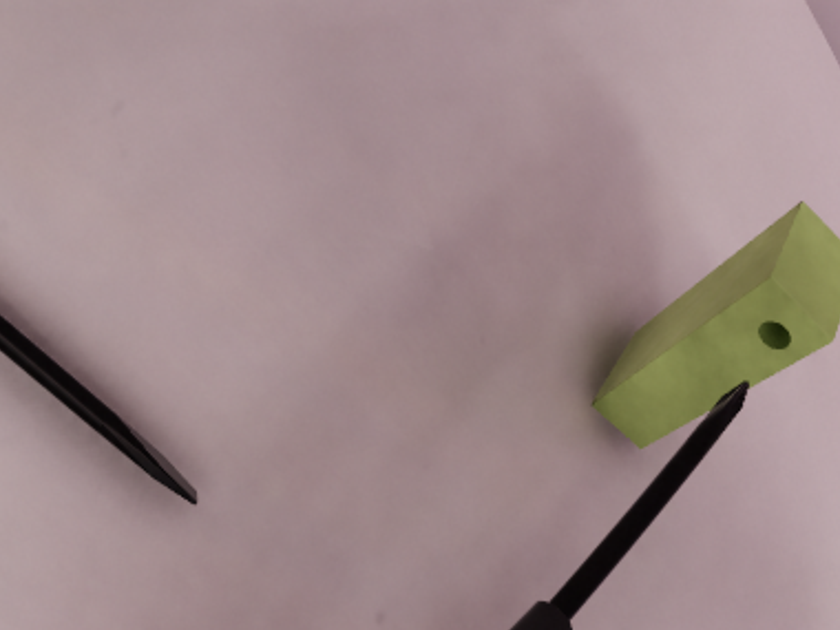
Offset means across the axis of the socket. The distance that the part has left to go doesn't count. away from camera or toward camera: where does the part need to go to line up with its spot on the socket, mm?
toward camera, 4.0 mm
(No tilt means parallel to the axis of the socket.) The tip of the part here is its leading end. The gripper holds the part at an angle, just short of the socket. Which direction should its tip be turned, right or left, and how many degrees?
Left, 9 degrees
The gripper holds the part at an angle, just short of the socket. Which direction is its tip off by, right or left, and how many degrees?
Right, 9 degrees
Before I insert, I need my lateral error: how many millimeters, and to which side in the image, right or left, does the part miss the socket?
1.4 mm, left
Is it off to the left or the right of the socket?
left
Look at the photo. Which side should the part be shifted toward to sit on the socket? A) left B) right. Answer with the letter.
B
